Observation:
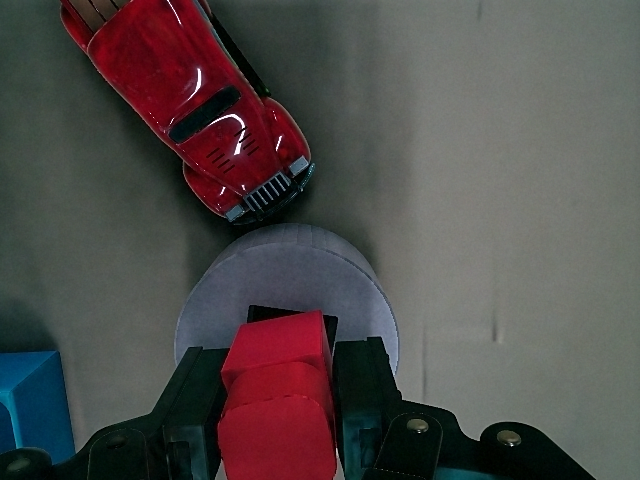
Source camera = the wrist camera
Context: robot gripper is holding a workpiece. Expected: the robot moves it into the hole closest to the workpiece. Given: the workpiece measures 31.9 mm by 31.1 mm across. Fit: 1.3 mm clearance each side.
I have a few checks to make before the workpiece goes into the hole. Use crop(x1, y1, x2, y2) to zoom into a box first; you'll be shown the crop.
crop(220, 250, 440, 470)
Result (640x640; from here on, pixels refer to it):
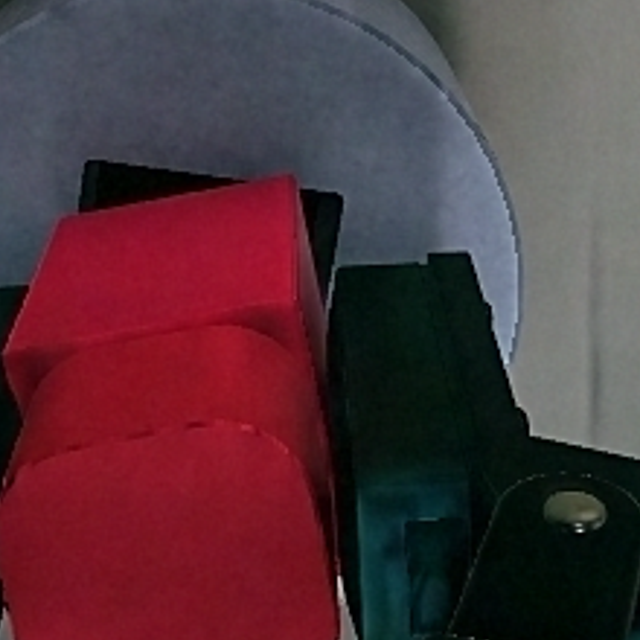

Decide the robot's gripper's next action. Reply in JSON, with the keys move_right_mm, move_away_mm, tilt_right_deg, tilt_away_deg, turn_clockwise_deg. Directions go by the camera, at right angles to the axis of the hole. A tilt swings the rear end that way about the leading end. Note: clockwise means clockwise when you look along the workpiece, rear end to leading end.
{"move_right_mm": -0.6, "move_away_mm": -0.2, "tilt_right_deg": 1, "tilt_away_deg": 1, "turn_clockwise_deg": 20}

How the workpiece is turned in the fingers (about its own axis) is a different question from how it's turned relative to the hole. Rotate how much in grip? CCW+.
-7.9°
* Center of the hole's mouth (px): (196, 300)
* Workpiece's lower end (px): (200, 310)
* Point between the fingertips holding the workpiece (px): (191, 341)
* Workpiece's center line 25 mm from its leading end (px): (188, 403)
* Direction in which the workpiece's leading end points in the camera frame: [-0.01, -0.18, 0.98]
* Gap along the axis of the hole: 2.4 mm
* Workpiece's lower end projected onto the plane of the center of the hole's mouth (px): (201, 302)
